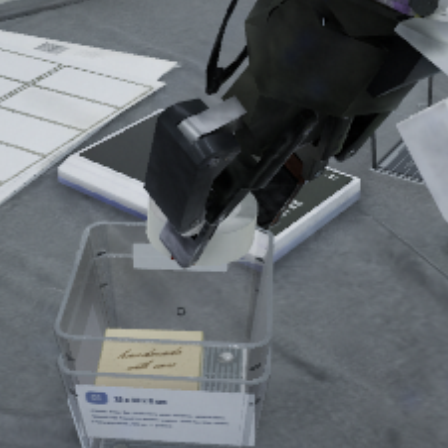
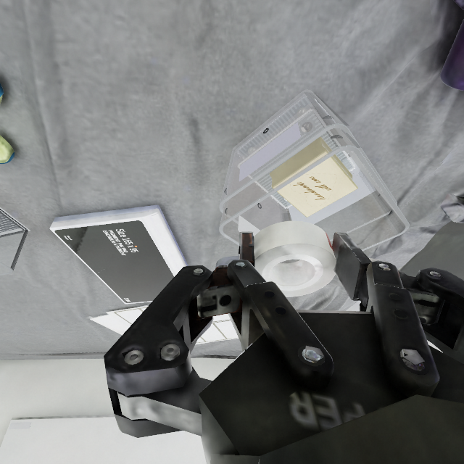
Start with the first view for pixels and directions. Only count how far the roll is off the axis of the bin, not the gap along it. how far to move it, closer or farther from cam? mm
closer, 14.6 mm

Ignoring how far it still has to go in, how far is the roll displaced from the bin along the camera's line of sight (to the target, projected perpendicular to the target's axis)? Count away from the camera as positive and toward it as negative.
+14.6 mm

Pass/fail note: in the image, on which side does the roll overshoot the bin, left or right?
Right

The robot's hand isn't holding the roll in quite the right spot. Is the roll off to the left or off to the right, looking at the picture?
It's off to the right.

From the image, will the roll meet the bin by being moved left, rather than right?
Yes

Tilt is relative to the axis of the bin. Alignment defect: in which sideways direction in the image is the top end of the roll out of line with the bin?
Right

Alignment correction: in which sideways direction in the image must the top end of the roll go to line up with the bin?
Left

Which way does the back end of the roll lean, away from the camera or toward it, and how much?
Toward the camera, 3 degrees.

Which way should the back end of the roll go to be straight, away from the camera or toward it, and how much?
Away from the camera, 3 degrees.

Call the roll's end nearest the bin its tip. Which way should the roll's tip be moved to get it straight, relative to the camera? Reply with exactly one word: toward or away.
toward
